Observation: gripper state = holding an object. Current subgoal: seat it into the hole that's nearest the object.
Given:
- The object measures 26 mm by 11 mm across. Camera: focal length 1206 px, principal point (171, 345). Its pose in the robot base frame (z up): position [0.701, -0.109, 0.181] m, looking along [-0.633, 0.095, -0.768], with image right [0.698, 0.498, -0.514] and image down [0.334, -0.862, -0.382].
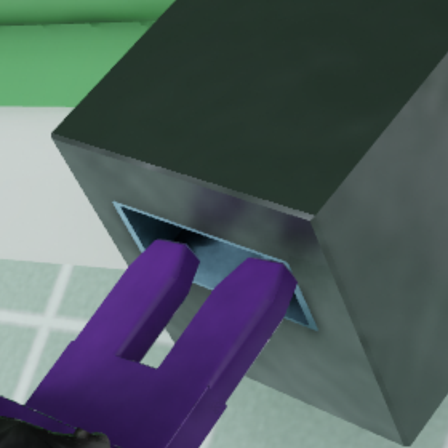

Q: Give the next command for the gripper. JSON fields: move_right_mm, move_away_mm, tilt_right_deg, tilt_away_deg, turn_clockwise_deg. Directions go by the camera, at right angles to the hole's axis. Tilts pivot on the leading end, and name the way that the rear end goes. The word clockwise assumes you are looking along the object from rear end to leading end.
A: {"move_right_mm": -0.7, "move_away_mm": 9.7, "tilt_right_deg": -4, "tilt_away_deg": -4, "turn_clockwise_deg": 12}

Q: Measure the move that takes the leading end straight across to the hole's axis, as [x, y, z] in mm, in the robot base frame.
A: [-7.0, -2.0, -6.4]

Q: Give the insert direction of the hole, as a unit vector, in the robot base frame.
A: [-0.02, 0.96, -0.27]

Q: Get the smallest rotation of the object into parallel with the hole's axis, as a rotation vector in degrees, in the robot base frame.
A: [-5, 0, -1]

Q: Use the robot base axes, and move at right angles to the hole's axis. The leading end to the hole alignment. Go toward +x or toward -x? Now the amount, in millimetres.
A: -x, 7.0 mm
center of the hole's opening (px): (212, 264)
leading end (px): (225, 256)
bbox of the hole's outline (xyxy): [119, 205, 310, 326]
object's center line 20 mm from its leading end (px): (126, 396)
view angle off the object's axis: 71 deg
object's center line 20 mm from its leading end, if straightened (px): (118, 386)
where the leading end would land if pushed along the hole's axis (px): (237, 243)
